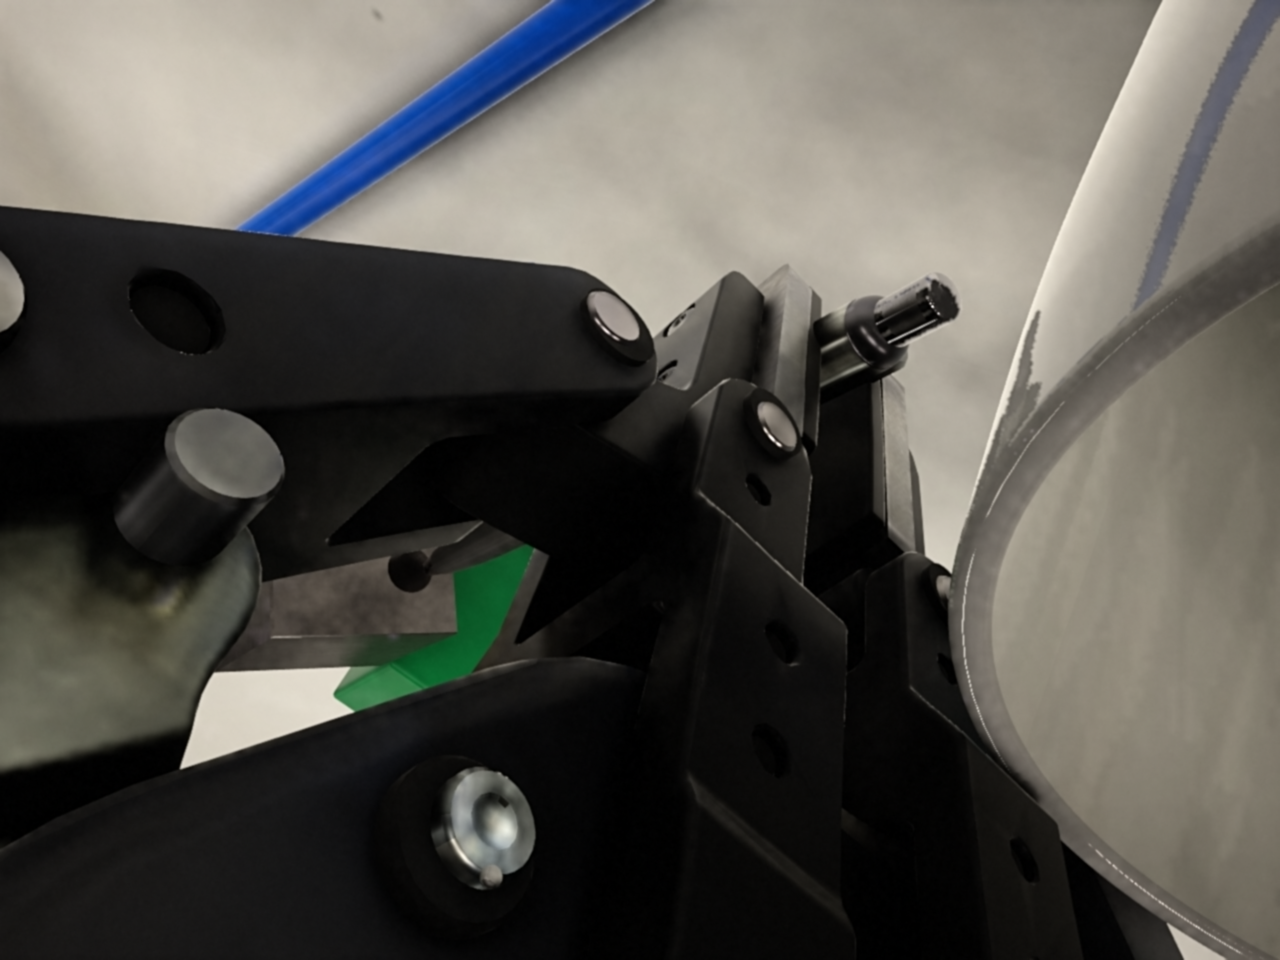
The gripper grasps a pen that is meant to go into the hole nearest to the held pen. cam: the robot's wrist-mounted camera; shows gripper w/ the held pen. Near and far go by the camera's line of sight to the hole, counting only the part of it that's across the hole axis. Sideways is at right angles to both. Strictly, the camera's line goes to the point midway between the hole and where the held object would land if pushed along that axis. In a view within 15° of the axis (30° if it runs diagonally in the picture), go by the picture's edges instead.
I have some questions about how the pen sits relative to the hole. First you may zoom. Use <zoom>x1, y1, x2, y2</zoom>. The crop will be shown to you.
<zoom>370, 500, 520, 650</zoom>
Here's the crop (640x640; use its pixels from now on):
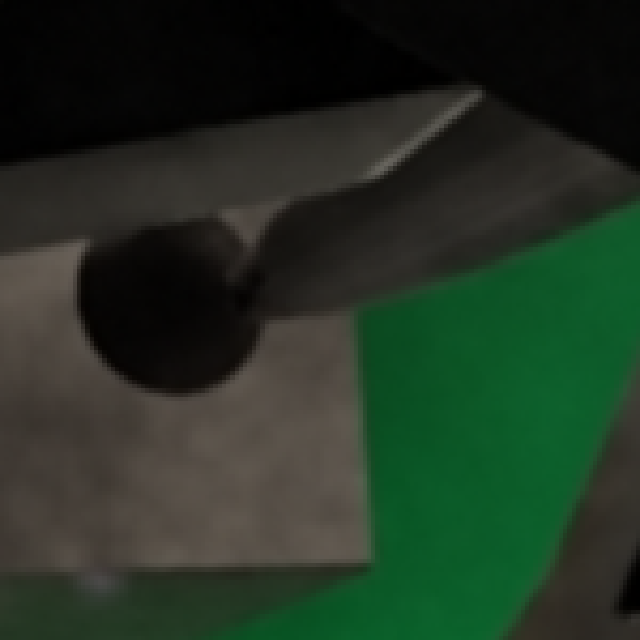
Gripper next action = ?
Move the pen 1.7 mm up in the image and 0.5 mm toward the camera. Then guide it straight in.
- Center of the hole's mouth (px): (171, 296)
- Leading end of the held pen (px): (253, 290)
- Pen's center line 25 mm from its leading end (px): (483, 168)
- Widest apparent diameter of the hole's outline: 201 px
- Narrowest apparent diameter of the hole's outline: 184 px
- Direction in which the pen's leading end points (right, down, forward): [-0.56, 0.28, 0.78]
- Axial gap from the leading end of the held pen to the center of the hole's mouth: 6.8 mm
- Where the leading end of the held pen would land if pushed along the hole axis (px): (197, 322)
